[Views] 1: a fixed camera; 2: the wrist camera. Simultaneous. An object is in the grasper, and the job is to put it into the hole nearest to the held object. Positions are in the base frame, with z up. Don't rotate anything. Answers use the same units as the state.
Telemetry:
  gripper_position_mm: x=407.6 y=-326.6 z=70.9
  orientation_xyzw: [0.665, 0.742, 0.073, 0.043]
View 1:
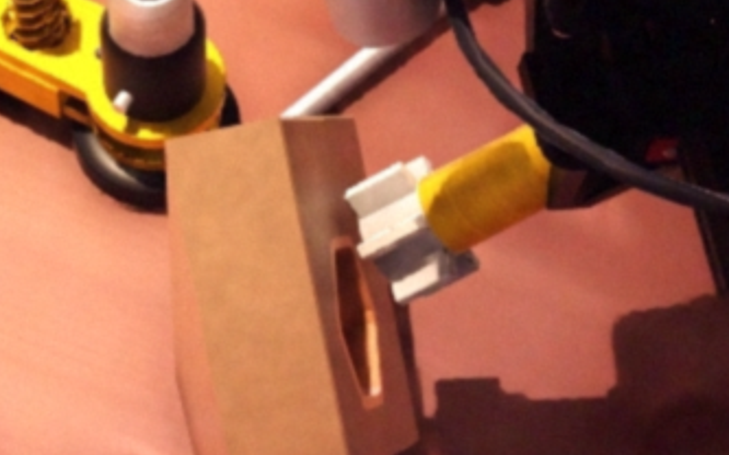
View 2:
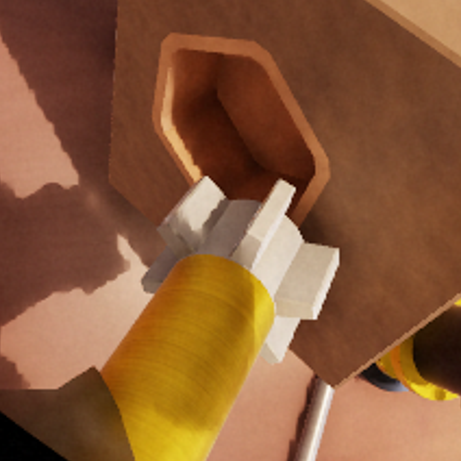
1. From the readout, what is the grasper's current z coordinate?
70.9
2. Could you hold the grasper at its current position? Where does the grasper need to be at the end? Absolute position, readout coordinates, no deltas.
x=407.6 y=-326.6 z=70.9
